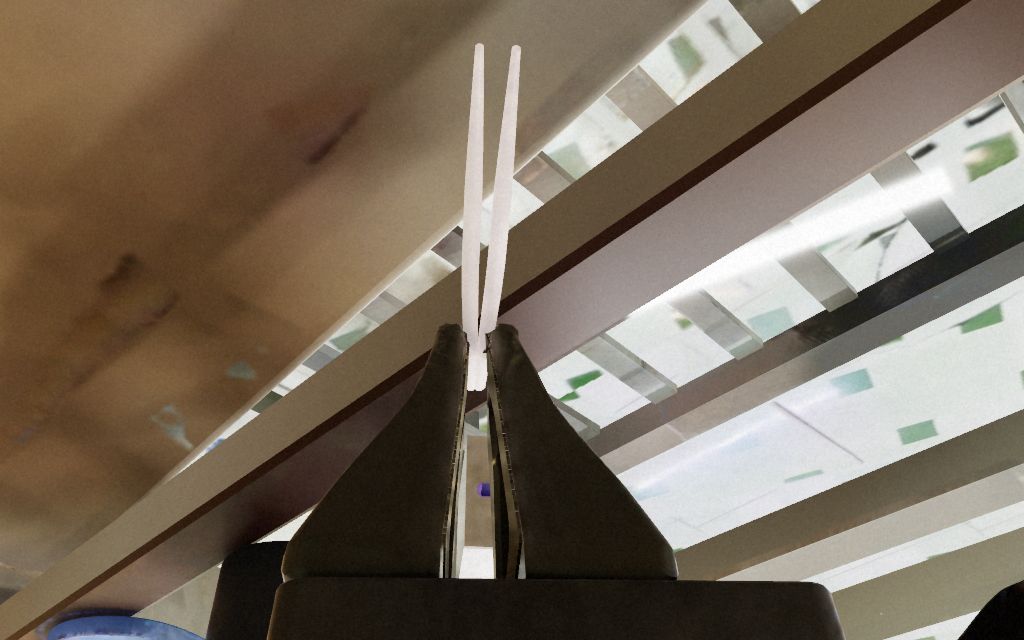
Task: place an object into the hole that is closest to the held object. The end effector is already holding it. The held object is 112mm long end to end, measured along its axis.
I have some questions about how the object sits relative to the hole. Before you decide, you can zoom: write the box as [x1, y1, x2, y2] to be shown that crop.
[290, 240, 630, 580]
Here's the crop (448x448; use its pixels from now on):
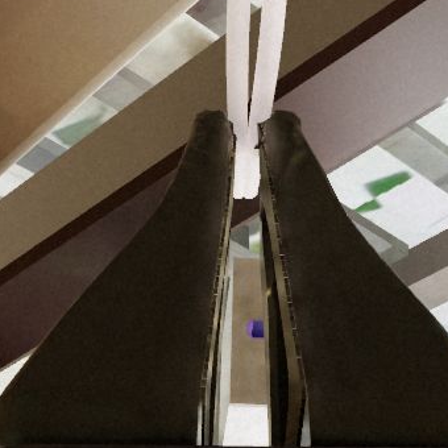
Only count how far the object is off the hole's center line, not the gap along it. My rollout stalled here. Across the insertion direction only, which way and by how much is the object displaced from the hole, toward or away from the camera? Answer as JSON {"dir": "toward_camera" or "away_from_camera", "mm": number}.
{"dir": "toward_camera", "mm": 1}
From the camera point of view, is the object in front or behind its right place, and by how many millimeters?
In front, 1 mm
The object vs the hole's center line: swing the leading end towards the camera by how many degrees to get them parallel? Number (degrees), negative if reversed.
18
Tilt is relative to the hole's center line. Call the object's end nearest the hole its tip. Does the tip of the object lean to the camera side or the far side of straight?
It leans to the far side, by 18°.
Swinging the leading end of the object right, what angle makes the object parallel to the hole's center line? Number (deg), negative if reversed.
-1
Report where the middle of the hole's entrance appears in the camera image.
(265, 329)
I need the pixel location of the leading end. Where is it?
(243, 190)
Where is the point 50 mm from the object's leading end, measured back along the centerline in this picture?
(252, 65)
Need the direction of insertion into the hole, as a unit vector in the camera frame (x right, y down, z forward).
[-0.11, 0.67, 0.74]
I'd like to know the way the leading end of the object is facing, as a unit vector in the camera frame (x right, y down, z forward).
[-0.06, 0.41, 0.91]
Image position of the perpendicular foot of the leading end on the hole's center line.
(290, 192)
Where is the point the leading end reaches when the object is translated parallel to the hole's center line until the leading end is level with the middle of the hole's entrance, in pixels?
(225, 328)
